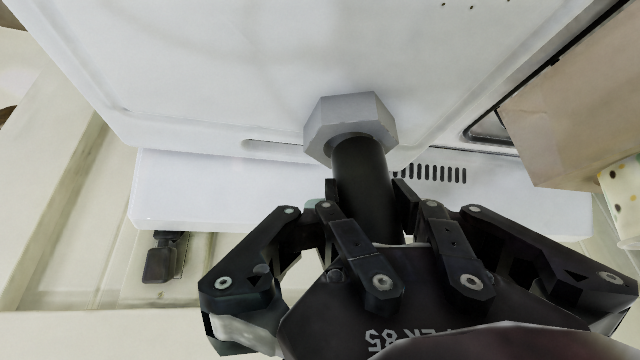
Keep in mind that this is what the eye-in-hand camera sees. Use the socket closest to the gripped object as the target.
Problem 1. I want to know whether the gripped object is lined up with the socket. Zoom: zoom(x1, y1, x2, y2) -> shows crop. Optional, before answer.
zoom(250, 100, 460, 310)
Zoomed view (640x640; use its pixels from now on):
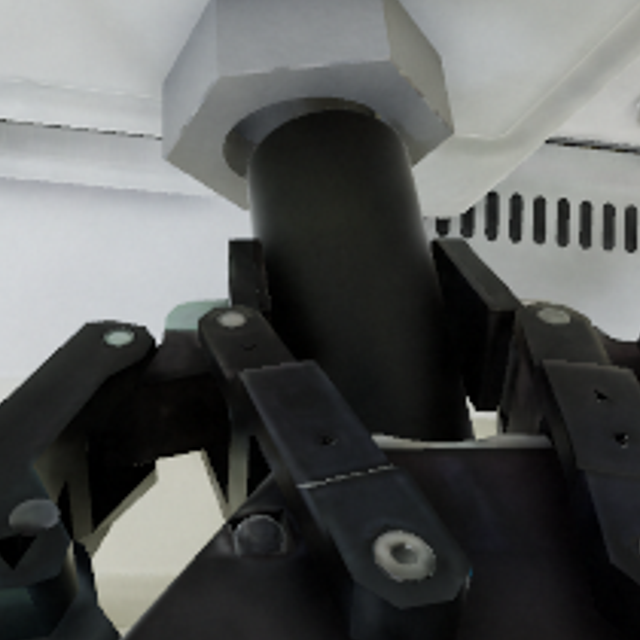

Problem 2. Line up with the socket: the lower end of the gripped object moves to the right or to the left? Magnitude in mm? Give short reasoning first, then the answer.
Leading end at (325, 169), socket at (305, 147)
Gap along the axis ≈ 7.2 mm
Pushed straight in, it lands at (323, 145)
Its miss has a component of 17.8 px to the right
Scale that way ≈ 3.86 px/mm
Offset = 17.8 / 3.86 = 4.6 mm
Answer: 4.6 mm left

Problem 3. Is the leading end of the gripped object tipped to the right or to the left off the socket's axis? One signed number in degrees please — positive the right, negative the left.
-2

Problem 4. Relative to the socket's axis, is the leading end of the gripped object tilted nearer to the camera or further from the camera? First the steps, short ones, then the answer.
If it were straight, the gripped object would be seen about 59° from end-on
It's seen about 44° from end-on
Its rear end leans 59 - 44 = 15° nearer to the camera, so its leading end points further from the camera
Answer: further

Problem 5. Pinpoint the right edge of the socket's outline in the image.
(390, 138)

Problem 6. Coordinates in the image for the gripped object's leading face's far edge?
(331, 222)

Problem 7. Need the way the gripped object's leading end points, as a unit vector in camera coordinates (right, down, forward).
[-0.01, -0.75, 0.66]

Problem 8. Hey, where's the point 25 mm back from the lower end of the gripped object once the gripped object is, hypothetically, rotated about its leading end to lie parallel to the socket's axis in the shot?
(334, 257)

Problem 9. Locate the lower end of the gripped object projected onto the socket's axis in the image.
(307, 171)

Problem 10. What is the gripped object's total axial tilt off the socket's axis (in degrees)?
16
